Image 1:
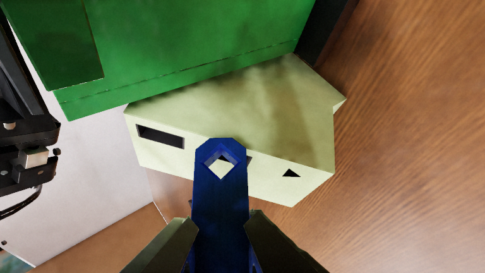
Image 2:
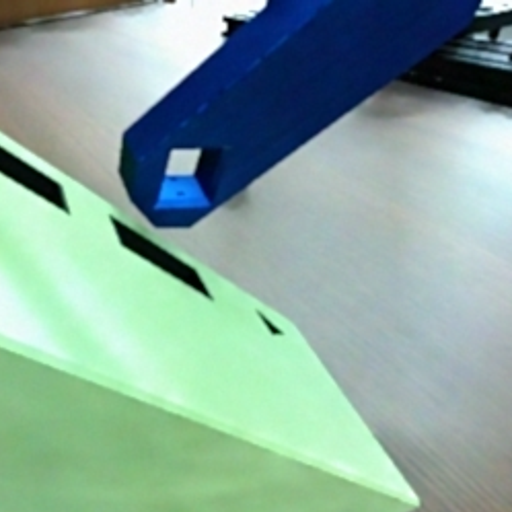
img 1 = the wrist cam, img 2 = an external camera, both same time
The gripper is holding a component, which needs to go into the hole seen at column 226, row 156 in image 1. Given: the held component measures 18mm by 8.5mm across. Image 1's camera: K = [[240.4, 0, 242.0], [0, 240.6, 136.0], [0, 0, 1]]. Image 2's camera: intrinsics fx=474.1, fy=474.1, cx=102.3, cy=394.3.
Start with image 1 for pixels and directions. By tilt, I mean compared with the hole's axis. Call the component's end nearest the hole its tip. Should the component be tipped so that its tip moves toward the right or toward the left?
Its tip should move toward the right.
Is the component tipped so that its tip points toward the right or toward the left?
Its tip points toward the left.
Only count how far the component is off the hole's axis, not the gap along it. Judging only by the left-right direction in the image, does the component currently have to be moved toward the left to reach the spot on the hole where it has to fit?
No
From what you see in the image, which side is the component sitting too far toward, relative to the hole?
The left
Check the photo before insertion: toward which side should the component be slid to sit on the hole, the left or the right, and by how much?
The right, 3.5 mm
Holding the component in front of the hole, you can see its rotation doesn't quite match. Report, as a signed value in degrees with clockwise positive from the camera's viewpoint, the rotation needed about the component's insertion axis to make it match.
+10 degrees
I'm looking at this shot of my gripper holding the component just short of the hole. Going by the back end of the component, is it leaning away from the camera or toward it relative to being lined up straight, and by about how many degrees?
Away from the camera, 5°
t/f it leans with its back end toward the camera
false
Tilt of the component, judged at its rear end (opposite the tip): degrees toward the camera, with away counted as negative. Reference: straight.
-5°
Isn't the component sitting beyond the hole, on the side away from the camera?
No
